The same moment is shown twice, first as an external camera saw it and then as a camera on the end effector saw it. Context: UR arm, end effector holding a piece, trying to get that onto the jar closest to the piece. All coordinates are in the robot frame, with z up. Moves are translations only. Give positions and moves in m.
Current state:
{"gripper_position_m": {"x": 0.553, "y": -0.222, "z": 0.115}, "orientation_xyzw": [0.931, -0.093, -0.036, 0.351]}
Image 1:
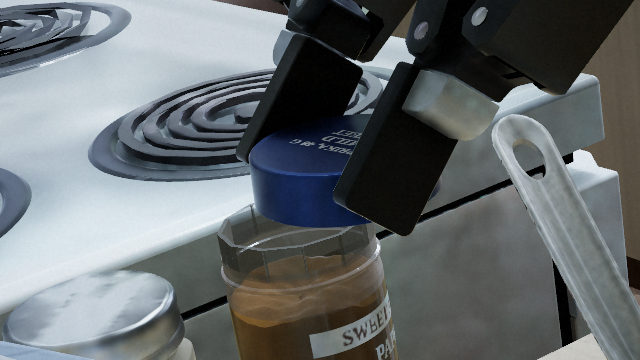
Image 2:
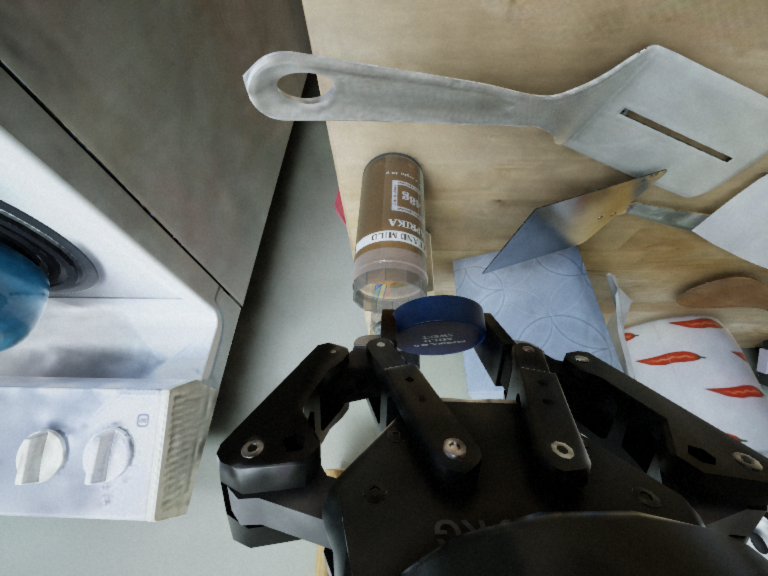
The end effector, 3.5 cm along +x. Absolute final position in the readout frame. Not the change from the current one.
{"x": 0.588, "y": -0.222, "z": 0.115}

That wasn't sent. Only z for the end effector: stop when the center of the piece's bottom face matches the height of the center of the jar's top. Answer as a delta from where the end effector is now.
{"x": 0.000, "y": 0.000, "z": -0.013}
